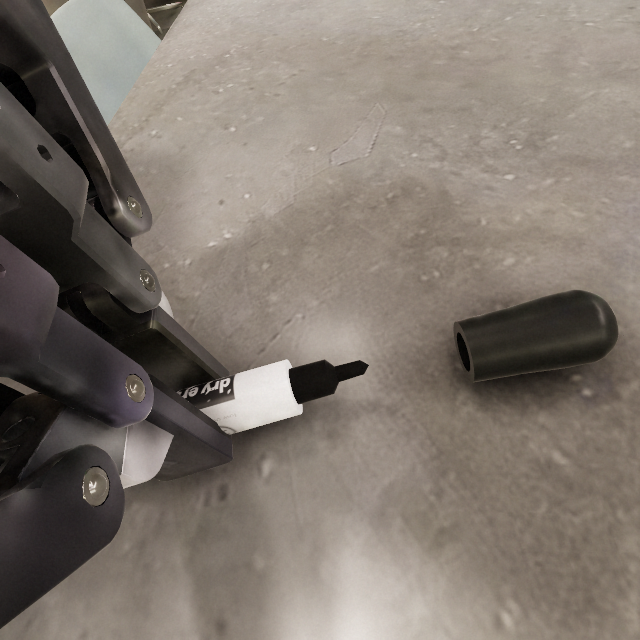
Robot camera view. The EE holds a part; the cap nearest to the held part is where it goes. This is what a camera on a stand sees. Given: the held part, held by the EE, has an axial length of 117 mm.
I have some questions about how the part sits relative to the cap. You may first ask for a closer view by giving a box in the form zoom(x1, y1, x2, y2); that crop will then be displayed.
zoom(230, 180, 550, 500)
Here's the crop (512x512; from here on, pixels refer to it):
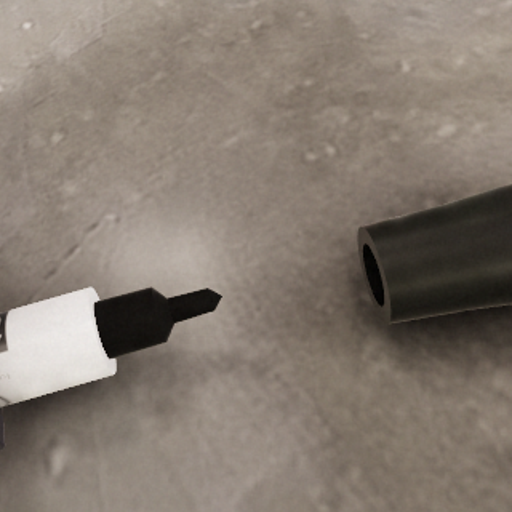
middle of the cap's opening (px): (373, 274)
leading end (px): (222, 296)
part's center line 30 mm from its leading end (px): (52, 344)
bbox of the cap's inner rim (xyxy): [362, 243, 384, 306]
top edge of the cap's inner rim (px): (364, 243)
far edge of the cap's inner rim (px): (366, 276)
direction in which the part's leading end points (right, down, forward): [0.96, -0.28, -0.06]
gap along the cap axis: 25 mm
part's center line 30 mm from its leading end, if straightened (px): (52, 333)
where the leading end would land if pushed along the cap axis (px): (371, 262)
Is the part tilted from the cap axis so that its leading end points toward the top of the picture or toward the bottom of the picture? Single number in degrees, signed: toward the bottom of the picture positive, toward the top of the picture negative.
-3.4
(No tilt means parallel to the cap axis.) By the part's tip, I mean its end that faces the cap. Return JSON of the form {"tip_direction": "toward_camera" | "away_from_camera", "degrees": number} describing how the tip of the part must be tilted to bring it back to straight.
{"tip_direction": "toward_camera", "degrees": 2.8}
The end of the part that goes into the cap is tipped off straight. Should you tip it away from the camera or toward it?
toward
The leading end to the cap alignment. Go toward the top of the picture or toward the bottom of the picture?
down
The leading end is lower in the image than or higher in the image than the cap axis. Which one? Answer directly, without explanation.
higher
